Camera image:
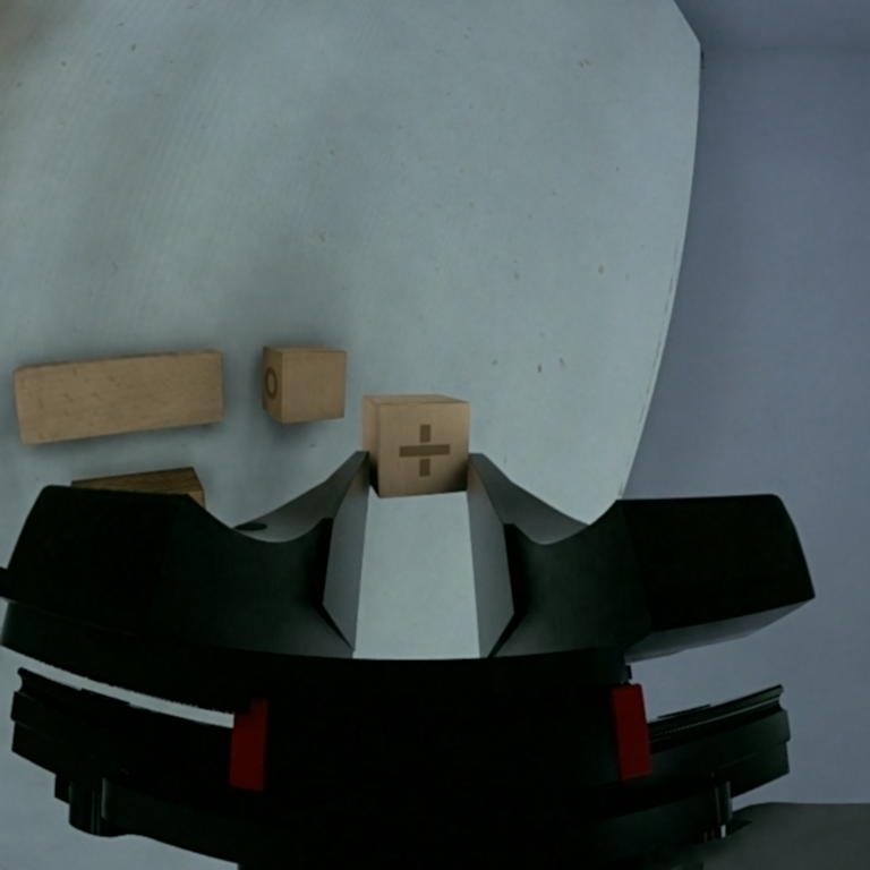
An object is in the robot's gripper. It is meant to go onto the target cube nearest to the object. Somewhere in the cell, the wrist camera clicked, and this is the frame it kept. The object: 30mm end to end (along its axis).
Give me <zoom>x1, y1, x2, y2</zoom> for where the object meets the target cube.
<zoom>210, 280, 480, 550</zoom>
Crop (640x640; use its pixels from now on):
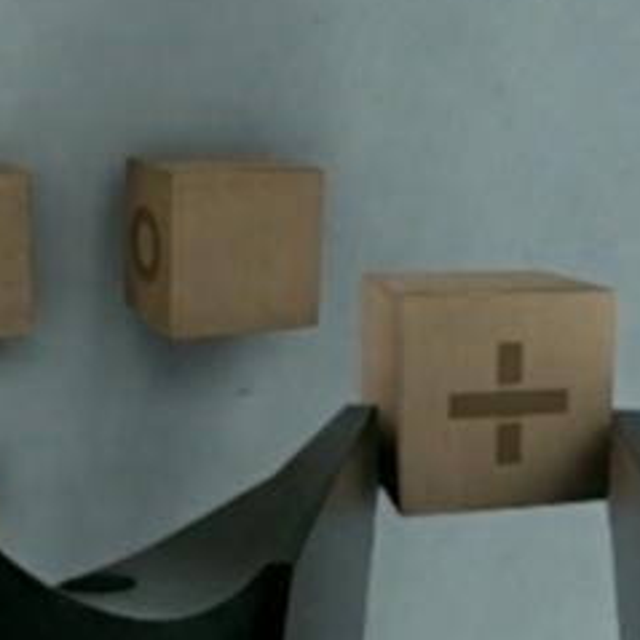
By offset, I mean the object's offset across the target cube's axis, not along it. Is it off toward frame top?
No
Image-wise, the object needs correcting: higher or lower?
Higher
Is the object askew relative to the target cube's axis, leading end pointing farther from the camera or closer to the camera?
farther
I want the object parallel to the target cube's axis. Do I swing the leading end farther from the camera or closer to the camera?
closer
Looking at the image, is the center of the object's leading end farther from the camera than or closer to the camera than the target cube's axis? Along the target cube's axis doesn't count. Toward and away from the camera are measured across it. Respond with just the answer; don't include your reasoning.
farther
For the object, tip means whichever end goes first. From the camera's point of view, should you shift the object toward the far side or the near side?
The near side
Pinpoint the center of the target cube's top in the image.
(249, 253)
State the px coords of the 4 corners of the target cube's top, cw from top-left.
(171, 170), (328, 168), (320, 328), (169, 342)
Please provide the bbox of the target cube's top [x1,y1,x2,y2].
[169, 168, 328, 342]
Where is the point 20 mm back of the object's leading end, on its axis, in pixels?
(488, 388)
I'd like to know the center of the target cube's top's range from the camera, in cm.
19.3 cm
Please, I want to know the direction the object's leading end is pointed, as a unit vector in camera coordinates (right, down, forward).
[-0.32, -0.17, 0.93]
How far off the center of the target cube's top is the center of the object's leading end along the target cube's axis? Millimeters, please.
41.6 mm
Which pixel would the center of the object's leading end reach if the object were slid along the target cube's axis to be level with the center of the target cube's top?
(331, 308)
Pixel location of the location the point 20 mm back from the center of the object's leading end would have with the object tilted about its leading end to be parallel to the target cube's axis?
(531, 400)
